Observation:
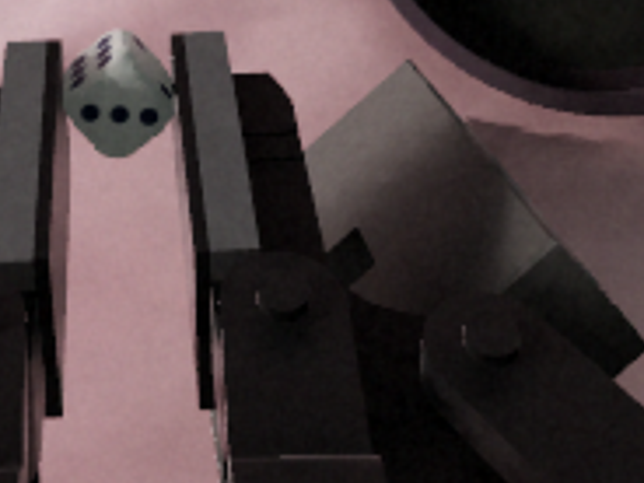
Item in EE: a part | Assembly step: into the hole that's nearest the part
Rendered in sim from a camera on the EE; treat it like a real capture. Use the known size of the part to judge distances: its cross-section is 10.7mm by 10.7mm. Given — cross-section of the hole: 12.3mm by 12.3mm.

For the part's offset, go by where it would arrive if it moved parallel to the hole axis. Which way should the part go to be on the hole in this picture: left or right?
right
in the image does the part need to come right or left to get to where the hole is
right
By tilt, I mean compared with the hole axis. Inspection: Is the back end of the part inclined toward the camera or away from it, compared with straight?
The back end is inclined 10° toward the camera.
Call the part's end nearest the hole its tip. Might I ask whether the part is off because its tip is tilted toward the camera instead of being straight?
No
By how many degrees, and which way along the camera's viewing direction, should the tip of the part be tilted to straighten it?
10° toward the camera
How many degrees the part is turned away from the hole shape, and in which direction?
7° clockwise
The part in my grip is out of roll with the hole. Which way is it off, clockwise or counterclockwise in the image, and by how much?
Clockwise, by 7°.
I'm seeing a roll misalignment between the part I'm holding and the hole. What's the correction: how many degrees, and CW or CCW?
7° CCW
